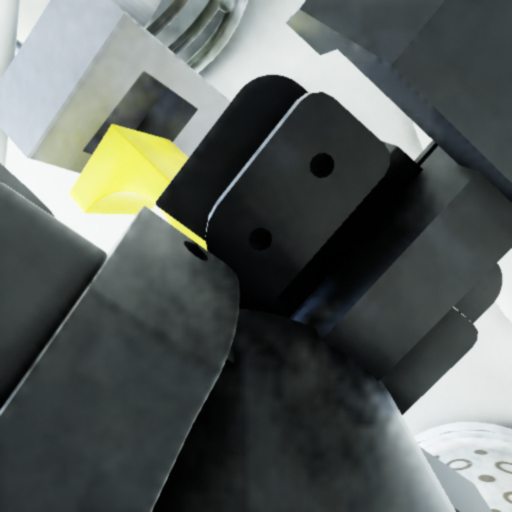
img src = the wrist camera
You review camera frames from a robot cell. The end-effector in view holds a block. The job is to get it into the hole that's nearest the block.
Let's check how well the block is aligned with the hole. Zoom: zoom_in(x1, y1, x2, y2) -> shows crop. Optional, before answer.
zoom_in(0, 0, 290, 290)
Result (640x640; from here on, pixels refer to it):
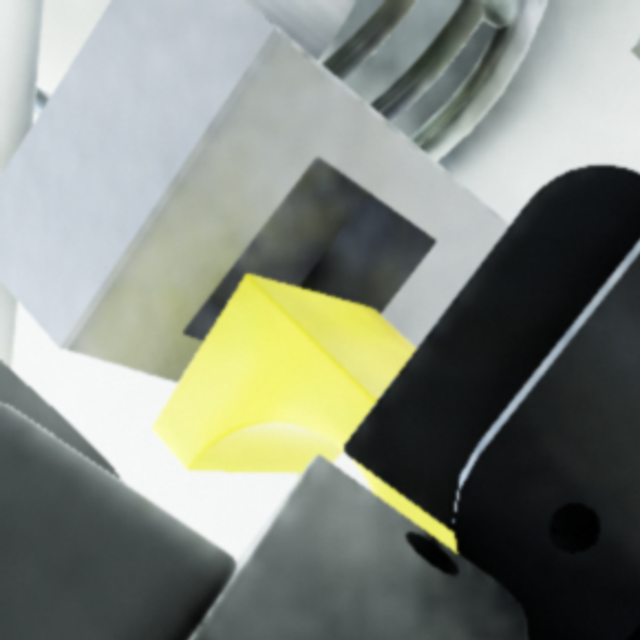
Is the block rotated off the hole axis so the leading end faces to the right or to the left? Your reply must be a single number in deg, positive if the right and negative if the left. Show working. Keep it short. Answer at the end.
Leading end at (268, 364)
30 mm back along its center line: (385, 484)
If it were straight, that would be at (383, 484)
The difference has a component of 1.0 px to the right
At about 6.57 px/mm, that's 1.0 / 6.57 = 0.2 mm
Its back end leans asin(0.2 / 30) = 0° that way
Answer: 0
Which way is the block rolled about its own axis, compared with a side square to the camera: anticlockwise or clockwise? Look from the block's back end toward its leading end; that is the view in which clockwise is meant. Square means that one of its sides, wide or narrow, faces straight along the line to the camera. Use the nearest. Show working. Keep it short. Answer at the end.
Across its leading end, its midline runs from (226, 433) to (312, 290)
Square to the camera, that would run from (203, 424) to (332, 304)
So it's rolled about 24° anticlockwise
Answer: anticlockwise
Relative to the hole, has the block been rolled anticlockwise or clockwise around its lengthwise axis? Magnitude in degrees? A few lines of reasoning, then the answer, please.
Across its leading end, its midline runs from (226, 433) to (312, 290)
Matched to the hole, that would run from (218, 432) to (319, 293)
So it's rolled about 7° anticlockwise
Answer: 7° anticlockwise
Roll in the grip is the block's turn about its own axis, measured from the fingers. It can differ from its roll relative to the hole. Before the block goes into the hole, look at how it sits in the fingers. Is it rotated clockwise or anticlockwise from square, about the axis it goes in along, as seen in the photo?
It's rotated anticlockwise from square.
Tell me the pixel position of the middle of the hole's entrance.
(320, 283)
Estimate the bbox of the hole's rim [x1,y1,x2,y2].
[182, 151, 437, 386]
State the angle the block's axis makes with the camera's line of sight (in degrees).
54
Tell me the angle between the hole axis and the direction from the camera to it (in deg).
52
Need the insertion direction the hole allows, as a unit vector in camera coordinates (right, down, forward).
[-0.68, -0.67, 0.31]
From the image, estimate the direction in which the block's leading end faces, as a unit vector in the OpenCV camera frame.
[-0.68, -0.67, 0.29]
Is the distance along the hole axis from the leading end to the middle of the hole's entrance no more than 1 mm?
no
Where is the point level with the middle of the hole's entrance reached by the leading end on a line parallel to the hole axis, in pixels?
(250, 346)
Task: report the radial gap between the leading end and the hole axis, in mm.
15.3
